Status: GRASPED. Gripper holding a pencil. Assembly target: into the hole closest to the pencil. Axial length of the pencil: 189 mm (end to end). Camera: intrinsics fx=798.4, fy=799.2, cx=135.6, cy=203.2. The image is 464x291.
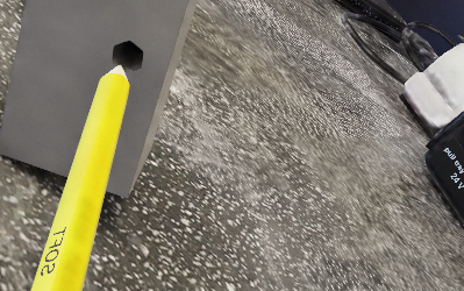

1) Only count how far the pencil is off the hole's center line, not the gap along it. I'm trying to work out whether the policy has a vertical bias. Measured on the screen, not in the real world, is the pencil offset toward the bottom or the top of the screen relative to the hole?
Top

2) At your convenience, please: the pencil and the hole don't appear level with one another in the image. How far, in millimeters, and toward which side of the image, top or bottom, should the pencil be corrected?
Toward the bottom, 2 mm

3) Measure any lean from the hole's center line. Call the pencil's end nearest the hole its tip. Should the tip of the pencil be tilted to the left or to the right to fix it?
The tip should be tilted to the right.

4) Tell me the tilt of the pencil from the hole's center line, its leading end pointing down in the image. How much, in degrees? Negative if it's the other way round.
-2

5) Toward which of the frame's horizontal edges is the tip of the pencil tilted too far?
Toward the top edge

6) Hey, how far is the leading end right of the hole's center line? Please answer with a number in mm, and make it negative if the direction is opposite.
+1

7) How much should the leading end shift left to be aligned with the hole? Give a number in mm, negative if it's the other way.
+1

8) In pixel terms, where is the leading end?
[120, 64]

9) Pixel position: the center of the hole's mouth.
[127, 57]

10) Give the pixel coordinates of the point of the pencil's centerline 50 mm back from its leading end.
[93, 162]

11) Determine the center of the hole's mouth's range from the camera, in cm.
20.4 cm

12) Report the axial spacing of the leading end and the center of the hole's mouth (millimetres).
11 mm

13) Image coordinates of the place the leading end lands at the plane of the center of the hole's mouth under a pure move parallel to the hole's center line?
[130, 51]
